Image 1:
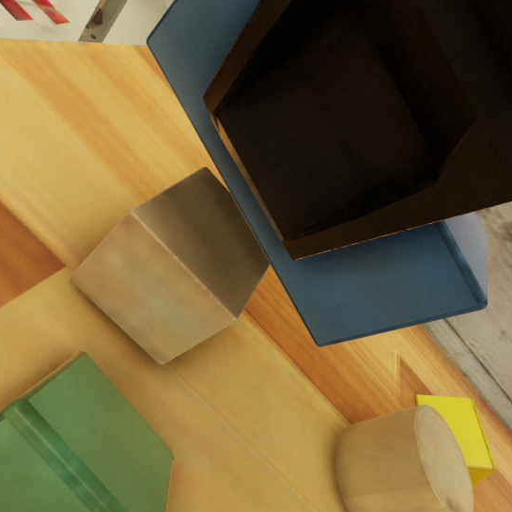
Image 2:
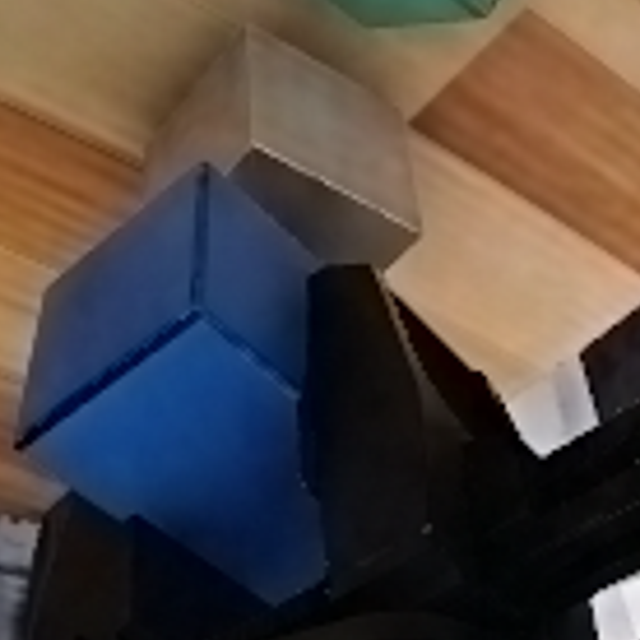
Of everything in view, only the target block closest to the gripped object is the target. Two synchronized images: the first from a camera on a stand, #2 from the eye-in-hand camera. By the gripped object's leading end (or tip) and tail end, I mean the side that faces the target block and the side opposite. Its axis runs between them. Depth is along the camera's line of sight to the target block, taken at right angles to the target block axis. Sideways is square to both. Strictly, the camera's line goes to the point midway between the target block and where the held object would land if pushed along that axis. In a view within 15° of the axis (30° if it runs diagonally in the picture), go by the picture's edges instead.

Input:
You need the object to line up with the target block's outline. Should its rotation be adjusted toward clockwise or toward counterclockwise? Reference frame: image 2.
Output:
It should be adjusted toward counterclockwise.
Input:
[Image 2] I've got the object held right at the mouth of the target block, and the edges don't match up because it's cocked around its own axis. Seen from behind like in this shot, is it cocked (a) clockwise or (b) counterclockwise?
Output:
a
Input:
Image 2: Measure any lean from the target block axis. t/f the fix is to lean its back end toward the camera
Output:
false
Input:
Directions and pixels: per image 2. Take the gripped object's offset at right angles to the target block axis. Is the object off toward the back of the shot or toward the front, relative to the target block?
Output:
Toward the back
